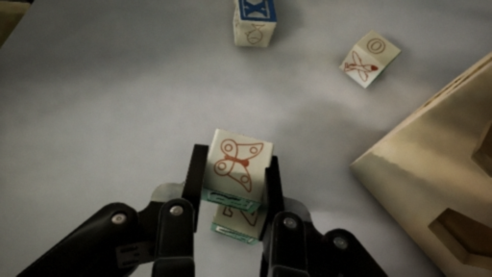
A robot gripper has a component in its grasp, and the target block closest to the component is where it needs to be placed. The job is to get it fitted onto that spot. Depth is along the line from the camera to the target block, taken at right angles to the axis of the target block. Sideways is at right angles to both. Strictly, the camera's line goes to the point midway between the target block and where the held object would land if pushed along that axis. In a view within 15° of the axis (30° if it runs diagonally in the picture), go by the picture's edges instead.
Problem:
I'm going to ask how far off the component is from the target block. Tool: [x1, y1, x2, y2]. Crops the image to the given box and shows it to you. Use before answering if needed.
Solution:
[160, 110, 320, 270]
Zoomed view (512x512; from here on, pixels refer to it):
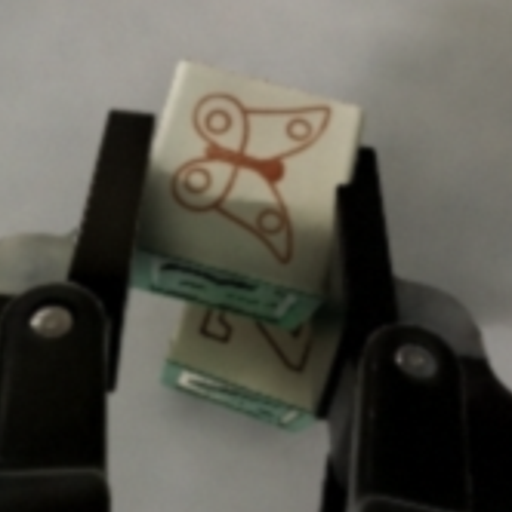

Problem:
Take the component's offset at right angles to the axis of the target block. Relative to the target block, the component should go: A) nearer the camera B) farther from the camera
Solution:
A

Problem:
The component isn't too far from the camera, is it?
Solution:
Yes, it is.

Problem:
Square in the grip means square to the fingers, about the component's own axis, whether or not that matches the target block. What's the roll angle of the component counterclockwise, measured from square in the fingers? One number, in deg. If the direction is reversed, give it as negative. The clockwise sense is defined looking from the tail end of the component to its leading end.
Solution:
-8

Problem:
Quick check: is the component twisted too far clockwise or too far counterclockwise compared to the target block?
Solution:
counterclockwise

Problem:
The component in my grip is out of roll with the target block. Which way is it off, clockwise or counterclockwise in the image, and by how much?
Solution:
Counterclockwise, by 5°.

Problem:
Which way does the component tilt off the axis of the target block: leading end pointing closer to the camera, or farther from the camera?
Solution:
Farther

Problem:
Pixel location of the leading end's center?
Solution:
x=232, y=225

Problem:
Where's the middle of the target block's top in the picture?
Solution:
x=273, y=304

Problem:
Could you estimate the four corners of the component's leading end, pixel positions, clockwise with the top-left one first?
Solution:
x=173, y=125, x=330, y=167, x=295, y=332, x=124, y=288

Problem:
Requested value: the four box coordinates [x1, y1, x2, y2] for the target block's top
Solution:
[162, 198, 375, 420]

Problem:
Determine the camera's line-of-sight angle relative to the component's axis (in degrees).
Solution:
16

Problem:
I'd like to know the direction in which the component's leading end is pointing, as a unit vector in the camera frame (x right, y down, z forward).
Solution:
[-0.15, 0.39, 0.91]

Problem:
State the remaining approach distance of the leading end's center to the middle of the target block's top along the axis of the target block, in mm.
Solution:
Hard to tell when looking along the axis: roughly 0 to 9 mm. A look from the side would help.

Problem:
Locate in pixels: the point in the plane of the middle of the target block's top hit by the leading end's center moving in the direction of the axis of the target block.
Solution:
x=228, y=234

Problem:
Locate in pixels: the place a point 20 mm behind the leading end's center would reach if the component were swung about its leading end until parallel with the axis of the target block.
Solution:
x=245, y=187

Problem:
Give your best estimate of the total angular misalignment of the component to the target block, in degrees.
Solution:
2
